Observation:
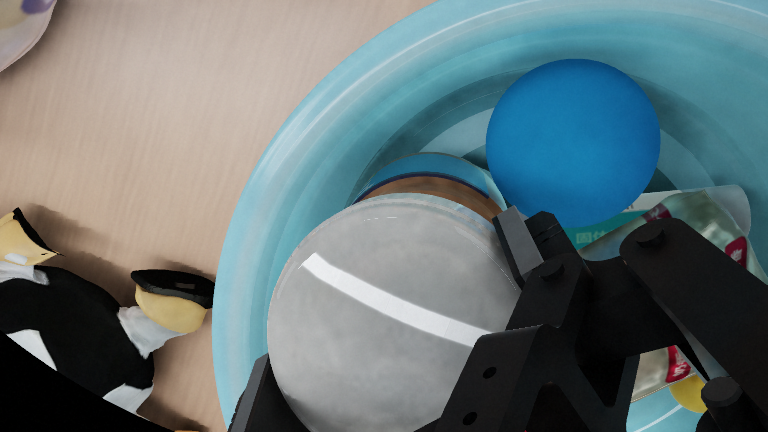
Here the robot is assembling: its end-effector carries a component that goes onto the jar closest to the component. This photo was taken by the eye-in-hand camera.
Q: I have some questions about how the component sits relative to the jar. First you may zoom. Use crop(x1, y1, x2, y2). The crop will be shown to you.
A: crop(280, 52, 660, 432)
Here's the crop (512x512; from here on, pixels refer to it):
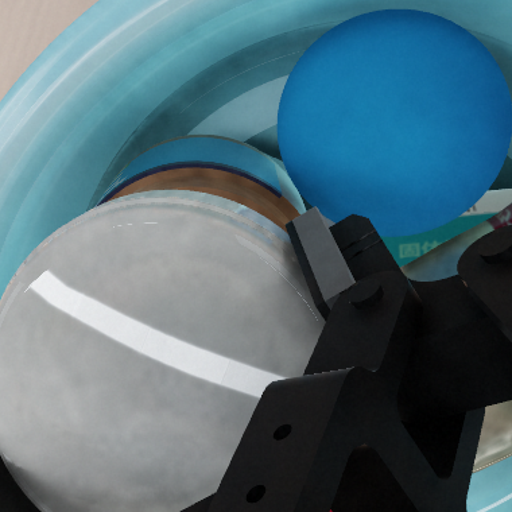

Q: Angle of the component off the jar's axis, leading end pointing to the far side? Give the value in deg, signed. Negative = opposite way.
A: +6

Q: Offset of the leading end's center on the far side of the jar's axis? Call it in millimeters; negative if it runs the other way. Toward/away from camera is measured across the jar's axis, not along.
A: -2.3

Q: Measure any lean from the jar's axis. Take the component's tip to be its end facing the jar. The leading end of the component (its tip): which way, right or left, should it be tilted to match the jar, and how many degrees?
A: Left, 5°

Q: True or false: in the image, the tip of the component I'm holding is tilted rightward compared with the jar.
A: True

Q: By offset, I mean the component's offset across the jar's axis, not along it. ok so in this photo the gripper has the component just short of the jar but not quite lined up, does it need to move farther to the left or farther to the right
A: farther to the right

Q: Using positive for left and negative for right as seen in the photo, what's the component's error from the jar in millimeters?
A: +2.7 mm
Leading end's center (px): [173, 357]
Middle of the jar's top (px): [192, 308]
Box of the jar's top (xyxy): [69, 187, 318, 422]
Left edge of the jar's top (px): [68, 289]
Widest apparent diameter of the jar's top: 252 px
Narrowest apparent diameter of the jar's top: 235 px
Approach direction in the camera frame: [0.10, -0.25, 0.96]
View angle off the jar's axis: 20°
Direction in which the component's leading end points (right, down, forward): [0.17, -0.14, 0.98]
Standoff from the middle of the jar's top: 37.1 mm
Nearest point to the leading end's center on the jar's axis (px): [184, 370]
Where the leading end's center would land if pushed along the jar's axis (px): [183, 298]
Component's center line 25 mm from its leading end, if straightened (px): [164, 413]
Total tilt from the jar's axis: 7°
